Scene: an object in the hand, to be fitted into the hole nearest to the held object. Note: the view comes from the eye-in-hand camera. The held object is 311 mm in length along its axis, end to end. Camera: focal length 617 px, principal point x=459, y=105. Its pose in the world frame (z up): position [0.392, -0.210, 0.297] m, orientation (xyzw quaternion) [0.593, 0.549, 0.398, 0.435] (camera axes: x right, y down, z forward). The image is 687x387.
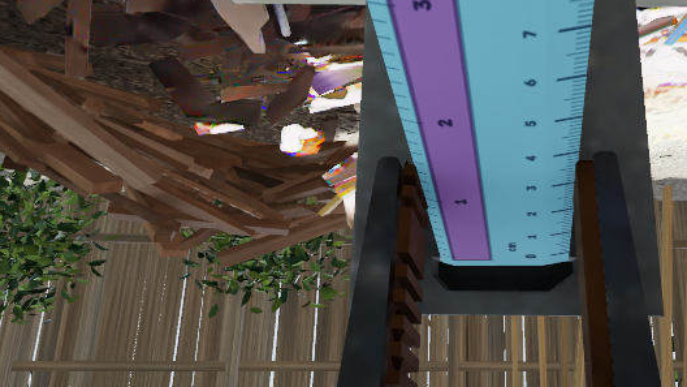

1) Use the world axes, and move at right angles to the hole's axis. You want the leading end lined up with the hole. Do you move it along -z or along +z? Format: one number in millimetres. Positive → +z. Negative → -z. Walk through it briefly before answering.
Move right ≈ -0.1 mm, along [0.00, 1.00, -0.01]
Move down in the image ≈ 2.5 mm, along [0.00, 0.01, 1.00]
z: -0.1 × -0.01 + 2.5 × 1.0 = 2.5 mm
=> 2.5
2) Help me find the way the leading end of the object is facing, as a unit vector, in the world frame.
[0.94, 0.02, 0.34]
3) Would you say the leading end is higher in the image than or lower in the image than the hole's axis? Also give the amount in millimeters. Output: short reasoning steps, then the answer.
Leading end at x=504, y=261, hole at x=504, y=274
Gap along the axis ≈ 5.2 mm
Pushed straight in, it lands at x=504, y=263
Its miss has a component of 10.8 px up in the image
Scale that way ≈ 4.35 px/mm
Offset = 10.8 / 4.35 = 2.5 mm
=> higher, 2.5 mm
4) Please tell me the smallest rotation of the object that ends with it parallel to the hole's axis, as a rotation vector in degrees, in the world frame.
[0, 20, -1]
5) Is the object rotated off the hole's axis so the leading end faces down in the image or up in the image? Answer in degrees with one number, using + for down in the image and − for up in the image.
20
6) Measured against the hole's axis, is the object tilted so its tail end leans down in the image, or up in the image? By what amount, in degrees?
up, 20°
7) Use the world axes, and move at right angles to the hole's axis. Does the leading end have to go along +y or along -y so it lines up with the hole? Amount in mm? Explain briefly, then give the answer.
Move right ≈ -0.1 mm, along [0.00, 1.00, -0.01]
Move down in the image ≈ 2.5 mm, along [0.00, 0.01, 1.00]
y: -0.1 × 1.0 + 2.5 × 0.01 = -0.1 mm
=> -y, 0.1 mm
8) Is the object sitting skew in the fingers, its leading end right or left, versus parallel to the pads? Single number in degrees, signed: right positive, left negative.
0
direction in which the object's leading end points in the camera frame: [0.10, 0.61, 0.78]
